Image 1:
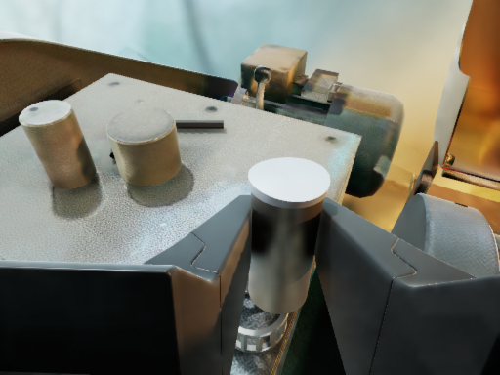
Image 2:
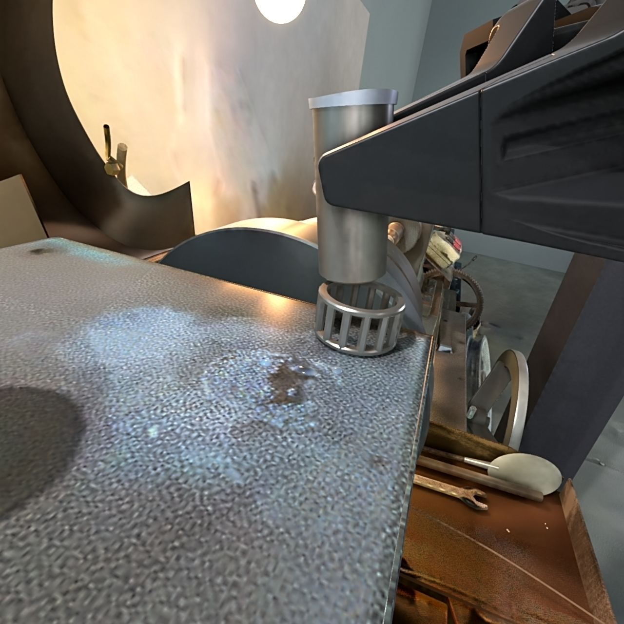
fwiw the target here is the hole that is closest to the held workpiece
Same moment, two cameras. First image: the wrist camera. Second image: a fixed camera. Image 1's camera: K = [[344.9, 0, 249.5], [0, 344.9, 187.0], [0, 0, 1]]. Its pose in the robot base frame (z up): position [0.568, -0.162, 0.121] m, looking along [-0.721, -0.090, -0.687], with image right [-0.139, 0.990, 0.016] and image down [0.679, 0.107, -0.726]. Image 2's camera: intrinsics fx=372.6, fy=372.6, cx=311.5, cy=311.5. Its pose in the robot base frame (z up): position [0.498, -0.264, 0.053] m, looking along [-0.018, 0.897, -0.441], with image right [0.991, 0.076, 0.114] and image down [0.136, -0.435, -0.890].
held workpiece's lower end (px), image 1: (277, 290)
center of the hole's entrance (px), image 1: (253, 300)
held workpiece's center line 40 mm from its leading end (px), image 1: (287, 193)
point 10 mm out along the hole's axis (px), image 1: (254, 284)
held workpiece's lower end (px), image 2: (352, 272)
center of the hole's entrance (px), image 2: (362, 293)
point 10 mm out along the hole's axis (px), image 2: (368, 259)
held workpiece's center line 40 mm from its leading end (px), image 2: (352, 120)
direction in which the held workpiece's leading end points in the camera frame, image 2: [0.05, 0.89, 0.45]
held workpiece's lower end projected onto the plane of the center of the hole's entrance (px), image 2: (350, 282)
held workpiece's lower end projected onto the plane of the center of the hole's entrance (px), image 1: (276, 295)
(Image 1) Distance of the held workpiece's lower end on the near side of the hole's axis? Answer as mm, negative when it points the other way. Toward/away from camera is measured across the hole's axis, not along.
-3.0
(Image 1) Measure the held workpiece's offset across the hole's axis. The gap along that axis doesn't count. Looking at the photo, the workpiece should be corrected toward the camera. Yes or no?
Yes
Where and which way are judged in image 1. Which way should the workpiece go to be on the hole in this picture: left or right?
left
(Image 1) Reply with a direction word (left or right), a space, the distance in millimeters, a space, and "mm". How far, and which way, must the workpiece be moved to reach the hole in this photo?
left 7.7 mm
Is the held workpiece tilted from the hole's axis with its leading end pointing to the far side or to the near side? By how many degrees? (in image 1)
near side, 9°
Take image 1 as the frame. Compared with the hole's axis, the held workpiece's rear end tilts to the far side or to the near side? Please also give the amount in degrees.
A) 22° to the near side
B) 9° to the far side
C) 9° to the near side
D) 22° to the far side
B
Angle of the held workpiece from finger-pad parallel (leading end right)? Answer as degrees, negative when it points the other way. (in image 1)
0
